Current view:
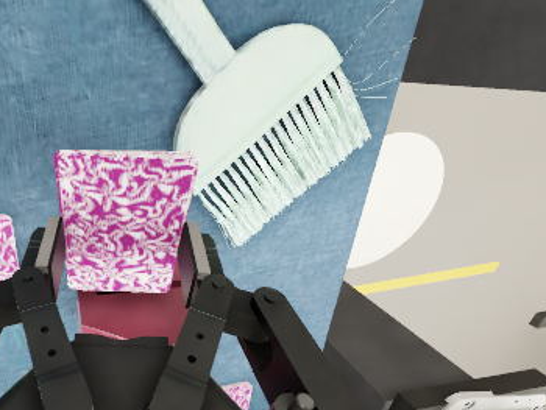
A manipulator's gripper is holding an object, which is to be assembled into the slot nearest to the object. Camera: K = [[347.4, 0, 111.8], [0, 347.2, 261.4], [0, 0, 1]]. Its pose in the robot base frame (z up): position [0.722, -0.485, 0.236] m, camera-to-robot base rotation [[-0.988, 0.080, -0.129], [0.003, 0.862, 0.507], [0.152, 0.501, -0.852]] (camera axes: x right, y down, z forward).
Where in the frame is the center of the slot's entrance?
[143, 287]
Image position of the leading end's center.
[119, 288]
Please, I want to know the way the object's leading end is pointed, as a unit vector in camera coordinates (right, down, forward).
[-0.02, 0.68, 0.74]
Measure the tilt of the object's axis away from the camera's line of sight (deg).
38
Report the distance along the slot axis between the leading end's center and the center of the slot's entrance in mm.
10.1 mm
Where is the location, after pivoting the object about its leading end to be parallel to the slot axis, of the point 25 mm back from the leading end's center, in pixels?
[121, 256]
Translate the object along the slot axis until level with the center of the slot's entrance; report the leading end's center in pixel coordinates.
[118, 300]
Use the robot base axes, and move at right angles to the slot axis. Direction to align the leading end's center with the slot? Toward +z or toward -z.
-z
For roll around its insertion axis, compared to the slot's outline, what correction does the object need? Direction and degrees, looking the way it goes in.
Counterclockwise 10°
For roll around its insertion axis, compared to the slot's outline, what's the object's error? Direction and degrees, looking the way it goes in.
Clockwise 10°
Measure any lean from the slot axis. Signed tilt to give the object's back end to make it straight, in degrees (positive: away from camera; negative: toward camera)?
+5°
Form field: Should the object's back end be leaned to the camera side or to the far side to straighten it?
The back end should be leaned 5° to the far side.
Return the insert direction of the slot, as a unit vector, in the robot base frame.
[0.00, 0.98, -0.20]
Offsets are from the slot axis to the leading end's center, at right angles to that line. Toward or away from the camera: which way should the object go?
Away from the camera
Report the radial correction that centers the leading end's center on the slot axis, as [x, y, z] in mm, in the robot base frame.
[-17.7, -1.8, -8.7]
